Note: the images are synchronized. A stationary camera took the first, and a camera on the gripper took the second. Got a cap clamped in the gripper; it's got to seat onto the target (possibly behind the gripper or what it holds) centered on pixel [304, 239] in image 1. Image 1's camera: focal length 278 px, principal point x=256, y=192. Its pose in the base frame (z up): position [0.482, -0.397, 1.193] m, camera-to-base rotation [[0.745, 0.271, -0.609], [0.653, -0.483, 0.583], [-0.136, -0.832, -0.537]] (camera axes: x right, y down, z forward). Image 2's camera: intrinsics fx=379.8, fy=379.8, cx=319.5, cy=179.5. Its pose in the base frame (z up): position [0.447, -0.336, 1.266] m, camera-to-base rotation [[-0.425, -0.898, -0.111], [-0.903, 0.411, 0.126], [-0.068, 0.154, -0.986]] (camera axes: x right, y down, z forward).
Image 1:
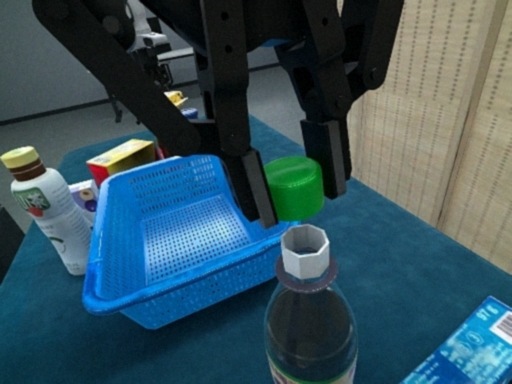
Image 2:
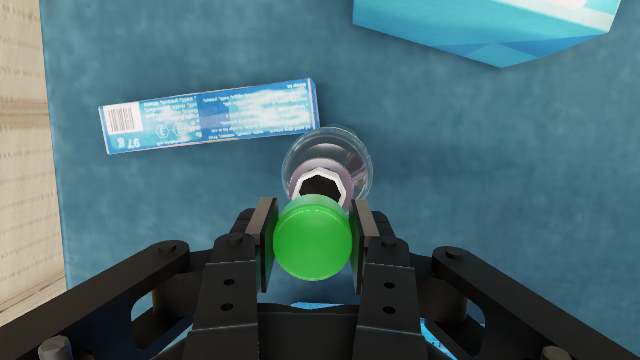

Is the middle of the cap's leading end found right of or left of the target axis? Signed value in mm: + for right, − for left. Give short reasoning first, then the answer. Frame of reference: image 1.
Leading end at x=293, y=202, target at x=304, y=239
Gap along the axis ≈ 17.5 mm
Pushed straight on, it lands at x=295, y=228
Its miss has a component of 7.7 px left
Scale that way ≈ 1.91 px/mm
Offset = 7.7 / 1.91 = 4.0 mm
Answer: -4.0
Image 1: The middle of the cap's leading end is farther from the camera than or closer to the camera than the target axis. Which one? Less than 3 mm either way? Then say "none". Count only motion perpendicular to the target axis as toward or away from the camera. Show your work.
Image 1: leading end at x=293, y=202, target at x=304, y=239
Image 2: leading end at x=313, y=229, target at x=318, y=197
Let g be the gap along the axis, d the offset away from image 1's camera, and s the offset to the right in image 1
s ≈ -4.0 mm
In image 1 it looks 19.0 mm out along the axis: 0.73 g + 0.68 d + 0.01 s = 19.0
In image 2 it looks 13.2 mm out along the axis: 0.21 g + 0.96 d - 0.15 s = 13.2
Solving: g = 17.4 mm, d = 9.3 mm
Answer: farther
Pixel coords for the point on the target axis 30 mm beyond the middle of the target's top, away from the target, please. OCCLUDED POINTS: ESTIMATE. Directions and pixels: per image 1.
x=301, y=190
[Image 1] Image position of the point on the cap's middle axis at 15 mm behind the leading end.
x=289, y=177
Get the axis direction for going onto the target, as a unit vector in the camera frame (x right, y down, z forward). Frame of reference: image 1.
[0.14, 0.83, 0.54]
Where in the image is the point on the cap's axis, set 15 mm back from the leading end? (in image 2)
x=312, y=240
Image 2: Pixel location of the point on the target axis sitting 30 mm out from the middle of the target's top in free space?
x=312, y=213
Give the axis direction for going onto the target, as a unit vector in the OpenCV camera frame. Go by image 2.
[0.07, -0.15, 0.99]
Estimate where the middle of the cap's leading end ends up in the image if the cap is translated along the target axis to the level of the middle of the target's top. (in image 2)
x=316, y=218
